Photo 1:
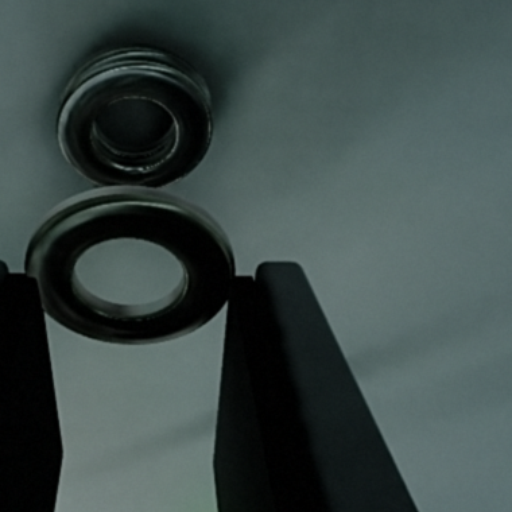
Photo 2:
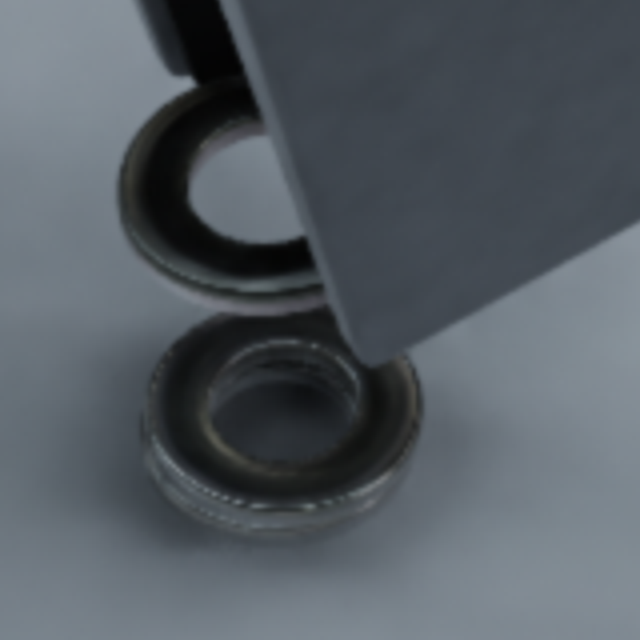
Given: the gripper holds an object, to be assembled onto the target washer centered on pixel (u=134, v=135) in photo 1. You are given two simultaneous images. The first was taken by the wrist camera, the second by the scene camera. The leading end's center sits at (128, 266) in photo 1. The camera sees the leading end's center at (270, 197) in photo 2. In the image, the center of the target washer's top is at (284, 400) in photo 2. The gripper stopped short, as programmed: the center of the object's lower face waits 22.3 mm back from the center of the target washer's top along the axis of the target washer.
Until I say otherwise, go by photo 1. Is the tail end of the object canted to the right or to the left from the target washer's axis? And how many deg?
left, 1°
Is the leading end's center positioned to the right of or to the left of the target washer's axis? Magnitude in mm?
left, 1 mm
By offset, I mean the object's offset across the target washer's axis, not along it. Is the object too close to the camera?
Yes.
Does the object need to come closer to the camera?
No.
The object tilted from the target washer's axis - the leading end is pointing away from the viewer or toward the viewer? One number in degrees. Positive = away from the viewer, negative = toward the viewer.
4
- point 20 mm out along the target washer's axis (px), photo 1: (134, 253)
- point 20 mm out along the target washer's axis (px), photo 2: (277, 212)
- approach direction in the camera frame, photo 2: [-0.11, 0.63, 0.77]
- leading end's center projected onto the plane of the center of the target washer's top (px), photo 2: (279, 409)
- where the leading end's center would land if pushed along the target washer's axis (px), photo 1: (129, 131)
